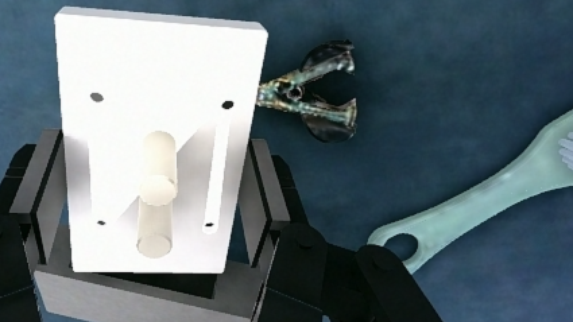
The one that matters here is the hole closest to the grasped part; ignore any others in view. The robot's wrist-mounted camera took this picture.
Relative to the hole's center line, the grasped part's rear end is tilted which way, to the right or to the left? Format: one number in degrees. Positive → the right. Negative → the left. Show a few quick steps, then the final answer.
Leading end at (150, 263)
50 mm back along its center line: (156, 159)
If it were straight, that would be at (152, 182)
The difference has a component of 3.3 px to the right
At about 3.02 px/mm, that's 3.3 / 3.02 = 1.1 mm
Its rear end leans asin(1.1 / 50) = 1° that way, so its leading end points to the left
Answer: 1
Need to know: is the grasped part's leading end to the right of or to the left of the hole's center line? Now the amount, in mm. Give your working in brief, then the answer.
Leading end at (150, 263), hole at (144, 270)
Gap along the axis ≈ 5.6 mm
Pushed straight in, it lands at (150, 270)
Its miss has a component of 5.9 px to the right
Scale that way ≈ 2.43 px/mm
Offset = 5.9 / 2.43 = 2.4 mm
Answer: Right, 2.4 mm
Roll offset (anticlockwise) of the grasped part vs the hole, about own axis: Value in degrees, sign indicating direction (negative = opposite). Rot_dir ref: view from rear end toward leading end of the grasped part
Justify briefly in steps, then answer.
Across its leading end, its midline runs from (75, 262) to (222, 263)
Matched to the hole, that would run from (80, 249) to (222, 277)
So it's rolled about 13° anticlockwise
Answer: 13
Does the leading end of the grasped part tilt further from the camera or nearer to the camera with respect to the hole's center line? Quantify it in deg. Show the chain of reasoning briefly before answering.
If it were straight, the grasped part would be seen about 29° from end-on
It's seen about 42° from end-on
Its rear end leans 42 - 29 = 13° further from the camera, so its leading end points nearer to the camera
Answer: Nearer, 13°
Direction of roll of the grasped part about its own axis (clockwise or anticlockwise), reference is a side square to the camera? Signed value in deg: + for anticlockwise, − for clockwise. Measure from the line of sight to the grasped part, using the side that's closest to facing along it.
1
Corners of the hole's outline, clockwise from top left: (79, 242), (218, 272), (214, 300), (67, 267)
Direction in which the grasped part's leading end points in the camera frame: [-0.10, 0.87, 0.48]
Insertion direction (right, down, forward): [-0.10, 0.74, 0.66]
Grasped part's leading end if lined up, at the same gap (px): (144, 263)
